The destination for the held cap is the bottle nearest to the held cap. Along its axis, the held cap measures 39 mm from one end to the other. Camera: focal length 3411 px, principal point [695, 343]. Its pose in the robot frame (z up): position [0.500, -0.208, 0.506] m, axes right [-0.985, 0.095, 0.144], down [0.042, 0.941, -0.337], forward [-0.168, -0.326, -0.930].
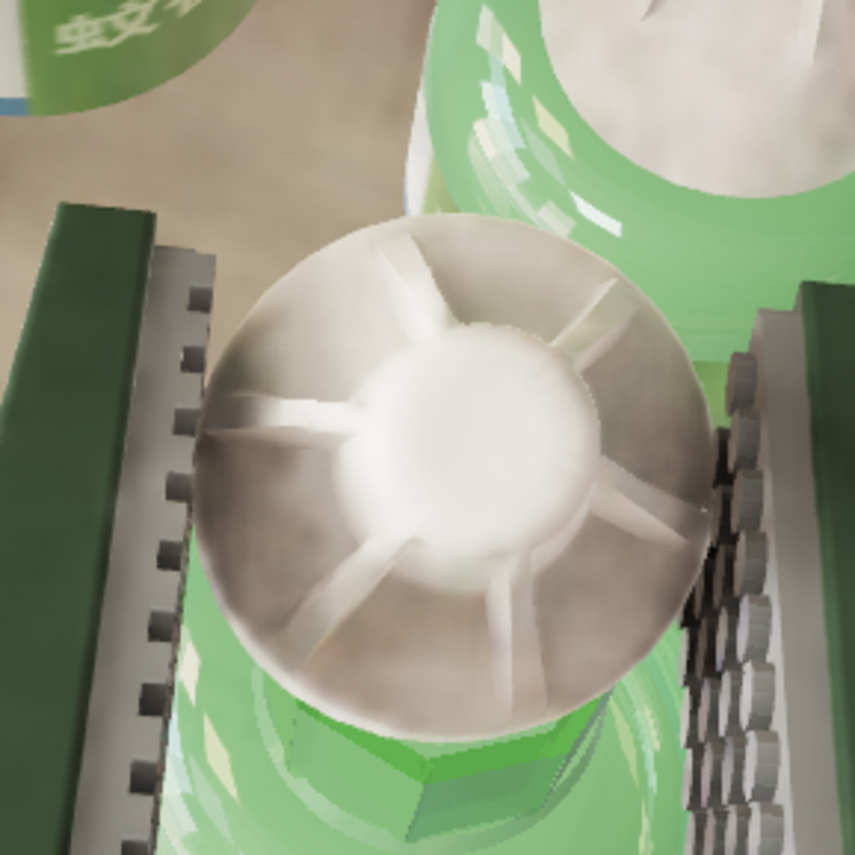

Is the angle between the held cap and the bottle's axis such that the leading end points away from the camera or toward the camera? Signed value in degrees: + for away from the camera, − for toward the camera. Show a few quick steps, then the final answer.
If it were straight, the held cap would be seen about 18° from end-on
It's seen about 4° from end-on
Its upper end leans 18 - 4 = 14° toward the camera, so its leading end points away from the camera
=> +14
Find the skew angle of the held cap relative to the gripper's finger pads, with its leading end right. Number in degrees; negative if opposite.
+1
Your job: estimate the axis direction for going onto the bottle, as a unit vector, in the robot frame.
[0.00, 0.00, -1.00]
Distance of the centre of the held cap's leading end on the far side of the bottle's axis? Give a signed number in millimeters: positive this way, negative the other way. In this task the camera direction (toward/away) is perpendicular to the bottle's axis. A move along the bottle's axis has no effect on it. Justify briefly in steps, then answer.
Leading end at [443, 491], bottle at [455, 598]
Gap along the axis ≈ 10.3 mm
Pushed straight on, it lands at [429, 545]
Its miss has a component of 45.1 px away from the camera
Scale that way ≈ 16.93 px/mm
Offset = 45.1 / 16.93 = 2.7 mm
=> +2.7
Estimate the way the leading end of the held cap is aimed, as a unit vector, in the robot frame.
[-0.04, -0.24, -0.97]
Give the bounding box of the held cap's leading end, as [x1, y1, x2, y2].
[191, 245, 690, 741]
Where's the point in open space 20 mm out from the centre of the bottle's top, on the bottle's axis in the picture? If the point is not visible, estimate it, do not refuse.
[486, 494]
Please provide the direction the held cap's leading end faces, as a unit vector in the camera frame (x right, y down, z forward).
[-0.12, 0.10, 0.99]
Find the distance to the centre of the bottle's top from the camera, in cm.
19.4 cm
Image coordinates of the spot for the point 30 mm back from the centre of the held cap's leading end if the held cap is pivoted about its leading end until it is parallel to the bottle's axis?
[492, 297]
